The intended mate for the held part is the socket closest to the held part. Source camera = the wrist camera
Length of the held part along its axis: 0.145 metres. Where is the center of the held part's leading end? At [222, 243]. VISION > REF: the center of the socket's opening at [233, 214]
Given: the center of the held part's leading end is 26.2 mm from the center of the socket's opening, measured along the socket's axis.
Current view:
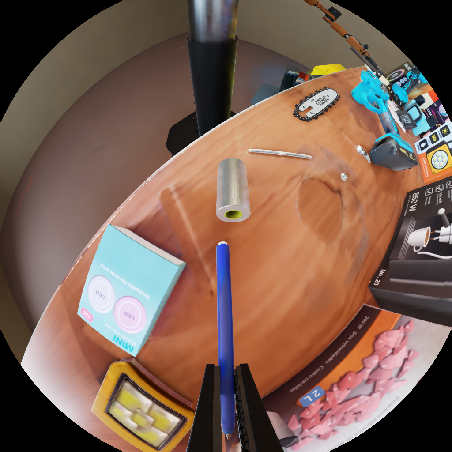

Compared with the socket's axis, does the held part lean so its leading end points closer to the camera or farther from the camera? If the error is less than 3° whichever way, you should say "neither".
Farther

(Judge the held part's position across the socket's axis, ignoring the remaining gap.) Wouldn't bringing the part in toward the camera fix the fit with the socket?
No

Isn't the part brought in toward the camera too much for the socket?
Yes

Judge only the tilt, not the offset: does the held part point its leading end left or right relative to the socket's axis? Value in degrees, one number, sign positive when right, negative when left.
-2
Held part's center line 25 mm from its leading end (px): [223, 276]
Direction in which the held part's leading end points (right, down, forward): [-0.03, -0.84, 0.55]
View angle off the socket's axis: 60°
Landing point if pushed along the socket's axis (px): [222, 212]
